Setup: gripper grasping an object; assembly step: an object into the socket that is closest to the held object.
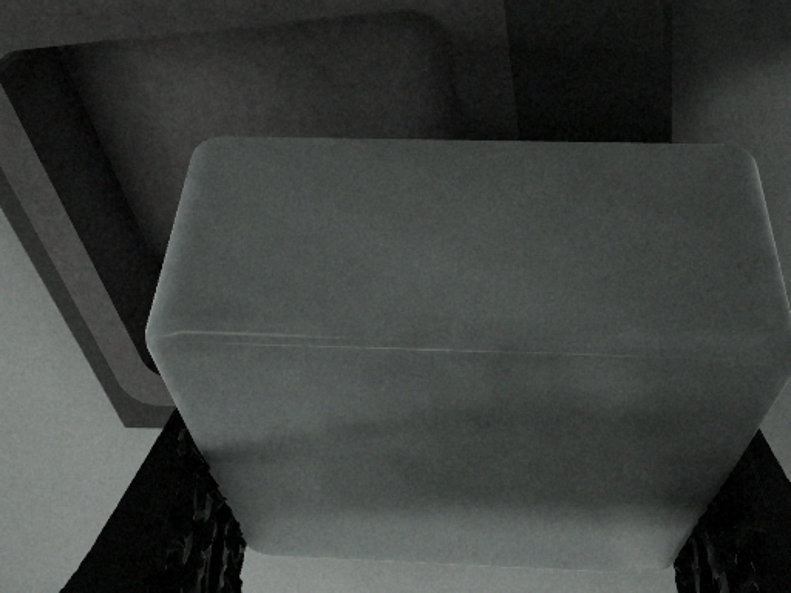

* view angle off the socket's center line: 42°
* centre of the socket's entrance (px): (266, 230)
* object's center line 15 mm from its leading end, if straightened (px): (446, 389)
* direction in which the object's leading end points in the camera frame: [0.06, -0.82, 0.57]
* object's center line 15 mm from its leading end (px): (460, 407)
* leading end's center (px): (463, 304)
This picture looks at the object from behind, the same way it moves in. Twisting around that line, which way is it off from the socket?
Clockwise.
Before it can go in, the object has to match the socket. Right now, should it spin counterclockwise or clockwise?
counterclockwise
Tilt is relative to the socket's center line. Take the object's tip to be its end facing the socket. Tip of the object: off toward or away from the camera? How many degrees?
Toward, 11°
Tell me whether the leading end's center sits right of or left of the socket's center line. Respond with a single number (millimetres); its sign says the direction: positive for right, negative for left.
28
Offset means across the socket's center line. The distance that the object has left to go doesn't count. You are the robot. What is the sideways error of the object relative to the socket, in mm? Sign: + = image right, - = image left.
+28 mm
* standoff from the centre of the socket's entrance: 10 mm
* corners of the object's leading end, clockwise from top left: (183, 134), (768, 143), (653, 420), (270, 406)
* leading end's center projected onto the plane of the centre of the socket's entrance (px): (472, 256)
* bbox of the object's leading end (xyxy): [183, 134, 768, 420]
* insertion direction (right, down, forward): [0.18, -0.66, 0.73]
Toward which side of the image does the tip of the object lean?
Left
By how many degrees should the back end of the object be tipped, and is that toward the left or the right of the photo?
10°, toward the left.
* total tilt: 15°
